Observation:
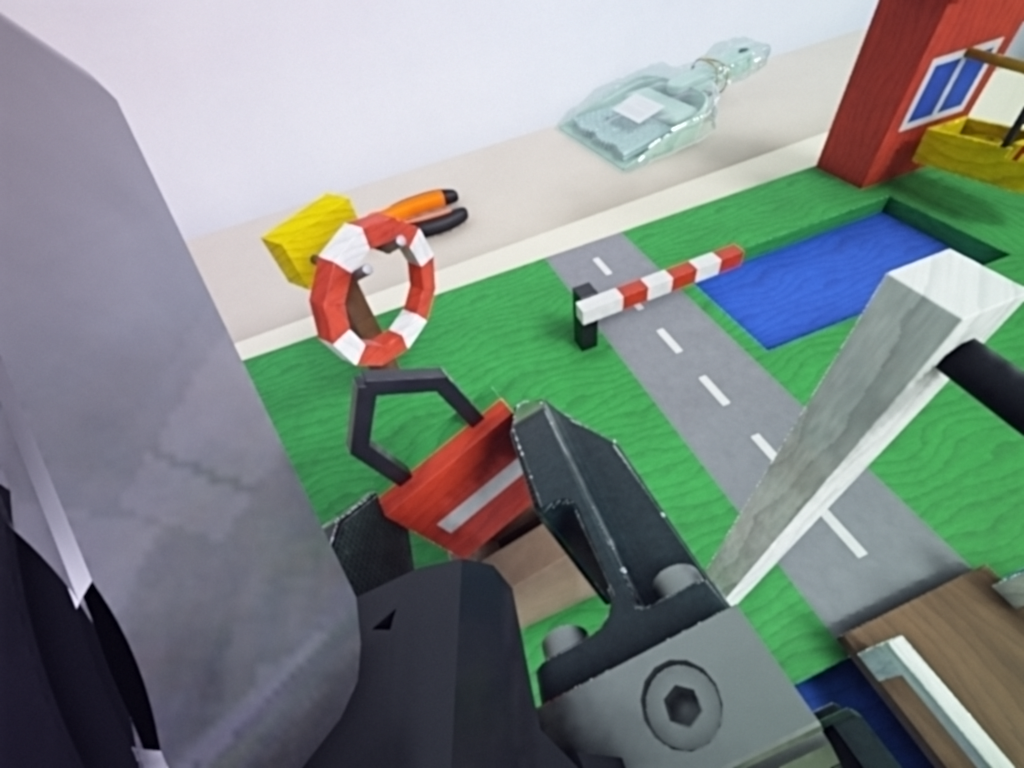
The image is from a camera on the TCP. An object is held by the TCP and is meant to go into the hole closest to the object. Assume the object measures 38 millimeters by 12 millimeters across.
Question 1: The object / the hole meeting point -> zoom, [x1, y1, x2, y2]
[220, 210, 680, 670]
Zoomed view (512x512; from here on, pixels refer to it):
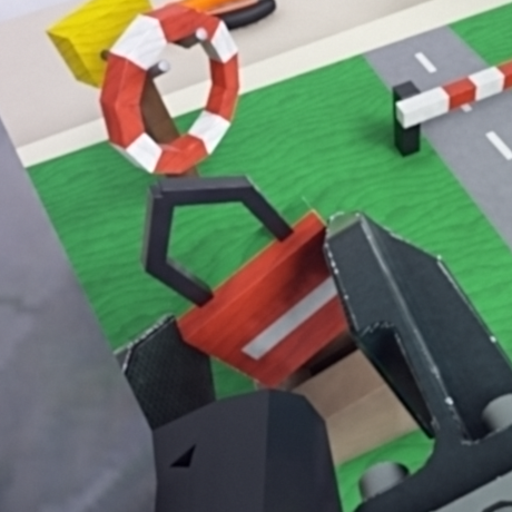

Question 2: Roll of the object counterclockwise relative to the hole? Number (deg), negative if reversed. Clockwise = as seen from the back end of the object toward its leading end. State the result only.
+11

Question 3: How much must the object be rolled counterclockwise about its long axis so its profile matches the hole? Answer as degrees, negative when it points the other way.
-11

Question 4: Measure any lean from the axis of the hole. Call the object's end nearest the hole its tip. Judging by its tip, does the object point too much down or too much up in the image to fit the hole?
down

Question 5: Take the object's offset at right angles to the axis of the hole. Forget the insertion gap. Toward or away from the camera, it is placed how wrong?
Too much toward the camera

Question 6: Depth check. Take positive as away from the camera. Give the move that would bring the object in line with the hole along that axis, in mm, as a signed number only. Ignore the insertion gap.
+1

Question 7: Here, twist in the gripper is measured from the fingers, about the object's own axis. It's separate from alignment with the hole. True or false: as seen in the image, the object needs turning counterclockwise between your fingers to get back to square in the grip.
False

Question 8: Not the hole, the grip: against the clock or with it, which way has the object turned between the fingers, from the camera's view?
against

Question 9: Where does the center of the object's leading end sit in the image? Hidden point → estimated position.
[317, 326]

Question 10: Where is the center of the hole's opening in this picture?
[334, 338]

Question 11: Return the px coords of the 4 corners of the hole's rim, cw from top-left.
[273, 352], [381, 284], [402, 323], [286, 393]

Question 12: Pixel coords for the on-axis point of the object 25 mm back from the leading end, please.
[273, 288]

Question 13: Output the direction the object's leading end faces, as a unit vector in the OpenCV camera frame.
[0.40, 0.55, 0.73]

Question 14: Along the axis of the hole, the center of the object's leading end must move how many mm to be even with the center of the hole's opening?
13 mm

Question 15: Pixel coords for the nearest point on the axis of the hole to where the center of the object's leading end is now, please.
[314, 326]

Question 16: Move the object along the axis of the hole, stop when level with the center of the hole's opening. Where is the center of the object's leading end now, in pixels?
[337, 338]

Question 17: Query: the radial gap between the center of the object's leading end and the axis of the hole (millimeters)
1
